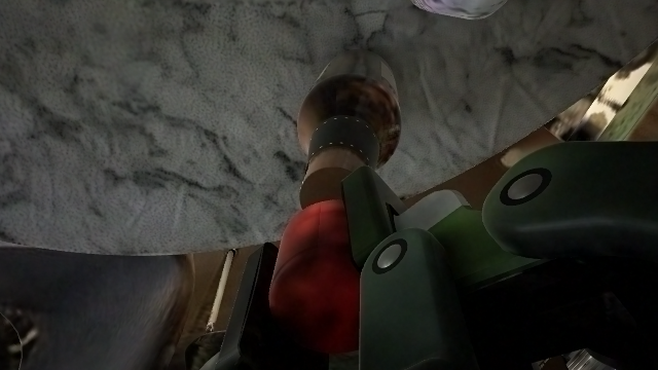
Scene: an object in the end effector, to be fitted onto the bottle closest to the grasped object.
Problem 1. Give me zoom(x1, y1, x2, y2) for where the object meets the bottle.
zoom(220, 100, 460, 340)
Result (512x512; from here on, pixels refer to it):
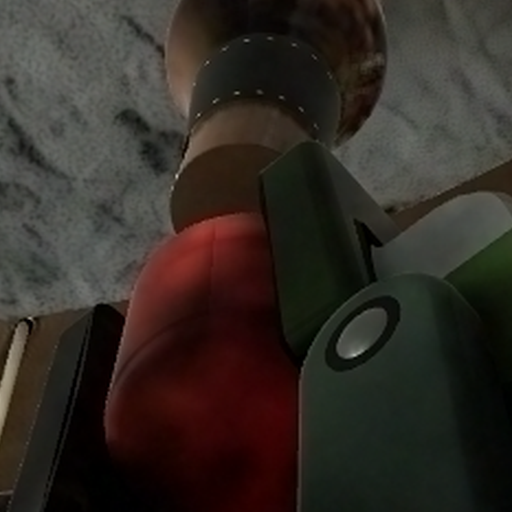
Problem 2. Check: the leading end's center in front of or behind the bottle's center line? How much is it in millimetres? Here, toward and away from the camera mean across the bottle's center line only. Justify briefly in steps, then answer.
Leading end at [248, 318], bottle at [242, 212]
Gap along the axis ≈ 33.9 mm
Pushed straight on, it lands at [269, 190]
Its miss has a component of 25.8 px toward the viewer
Scale that way ≈ 6.36 px/mm
Offset = 25.8 / 6.36 = 4.1 mm
Final answer: In front, 4.1 mm
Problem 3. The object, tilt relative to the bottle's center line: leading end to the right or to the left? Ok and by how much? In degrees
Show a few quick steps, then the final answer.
Leading end at [248, 318]
20 mm back along its center line: [254, 440]
If it were straight, that would be at [228, 438]
The difference has a component of 26.1 px to the right
At about 11.3 px/mm, that's 26.1 / 11.3 = 2.3 mm
Its tail end leans asin(2.3 / 20) = 7° that way, so its leading end points to the left
Final answer: Left, 7°
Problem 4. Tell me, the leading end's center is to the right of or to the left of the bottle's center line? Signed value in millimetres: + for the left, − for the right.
-3.2
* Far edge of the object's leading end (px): [229, 414]
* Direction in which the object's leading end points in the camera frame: [-0.01, -0.41, 0.91]
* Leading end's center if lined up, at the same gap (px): [213, 344]
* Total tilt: 7°
